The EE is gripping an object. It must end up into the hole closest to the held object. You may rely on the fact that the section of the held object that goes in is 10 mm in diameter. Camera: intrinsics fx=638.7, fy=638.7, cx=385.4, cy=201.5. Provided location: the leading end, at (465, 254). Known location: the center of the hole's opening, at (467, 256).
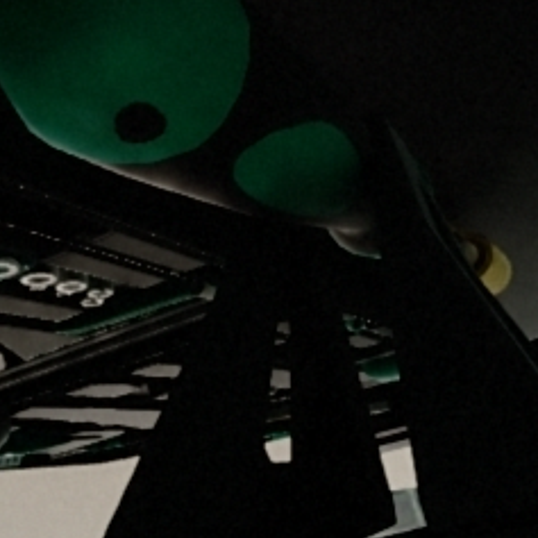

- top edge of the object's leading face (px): (464, 242)
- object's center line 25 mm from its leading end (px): (451, 246)
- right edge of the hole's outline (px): (482, 254)
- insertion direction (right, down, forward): [0.40, 0.30, 0.87]
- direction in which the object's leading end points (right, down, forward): [0.32, 0.20, 0.93]
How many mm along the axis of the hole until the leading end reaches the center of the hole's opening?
Hard to tell from this far: probably 0 to 27 mm. A closer look would help.
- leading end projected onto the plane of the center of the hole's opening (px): (470, 258)
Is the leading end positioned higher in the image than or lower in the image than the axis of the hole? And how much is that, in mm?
1.2 mm lower
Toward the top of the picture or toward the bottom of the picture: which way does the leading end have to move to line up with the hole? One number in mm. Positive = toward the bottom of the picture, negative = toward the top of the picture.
-1.2
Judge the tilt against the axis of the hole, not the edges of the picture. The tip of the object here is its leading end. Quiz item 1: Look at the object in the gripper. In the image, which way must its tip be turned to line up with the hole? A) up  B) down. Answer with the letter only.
B
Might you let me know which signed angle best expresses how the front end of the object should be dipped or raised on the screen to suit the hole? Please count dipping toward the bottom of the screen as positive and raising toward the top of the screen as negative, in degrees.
+7°
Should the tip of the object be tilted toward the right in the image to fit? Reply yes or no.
yes
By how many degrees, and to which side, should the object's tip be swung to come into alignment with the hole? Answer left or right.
5 degrees, right
